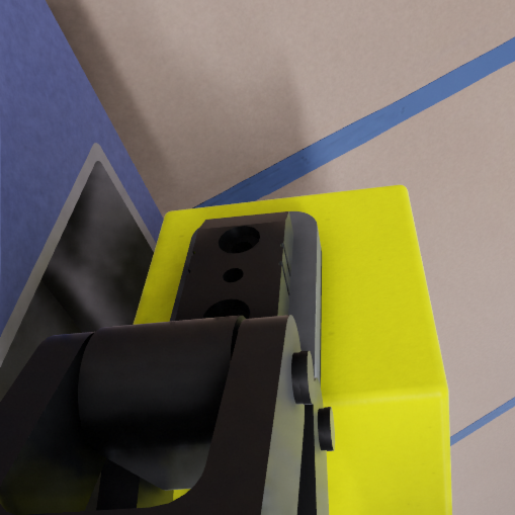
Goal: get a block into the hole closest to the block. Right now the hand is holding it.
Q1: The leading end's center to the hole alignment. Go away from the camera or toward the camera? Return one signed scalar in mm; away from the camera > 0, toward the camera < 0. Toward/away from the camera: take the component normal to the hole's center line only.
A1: -9.9

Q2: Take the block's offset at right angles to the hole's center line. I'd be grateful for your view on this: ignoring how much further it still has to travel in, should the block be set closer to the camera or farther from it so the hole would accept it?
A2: closer

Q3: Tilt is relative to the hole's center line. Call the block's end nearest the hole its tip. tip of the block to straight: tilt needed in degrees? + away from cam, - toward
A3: +7°

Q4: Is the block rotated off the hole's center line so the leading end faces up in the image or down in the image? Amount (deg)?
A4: 0 degrees

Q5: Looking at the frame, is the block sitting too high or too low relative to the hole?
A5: Too low

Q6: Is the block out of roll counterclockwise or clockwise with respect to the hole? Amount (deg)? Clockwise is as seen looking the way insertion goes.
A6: Clockwise, 6 degrees

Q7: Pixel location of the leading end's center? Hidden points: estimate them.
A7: [174, 387]

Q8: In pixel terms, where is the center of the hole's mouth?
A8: [120, 368]

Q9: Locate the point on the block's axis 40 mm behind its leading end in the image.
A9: [381, 367]

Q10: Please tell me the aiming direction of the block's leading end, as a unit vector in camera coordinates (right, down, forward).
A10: [-0.99, 0.12, 0.06]

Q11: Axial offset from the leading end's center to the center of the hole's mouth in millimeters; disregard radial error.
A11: 6.1 mm

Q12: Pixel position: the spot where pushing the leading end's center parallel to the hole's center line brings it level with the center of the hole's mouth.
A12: [145, 390]

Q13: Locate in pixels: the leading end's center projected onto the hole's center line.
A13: [151, 365]
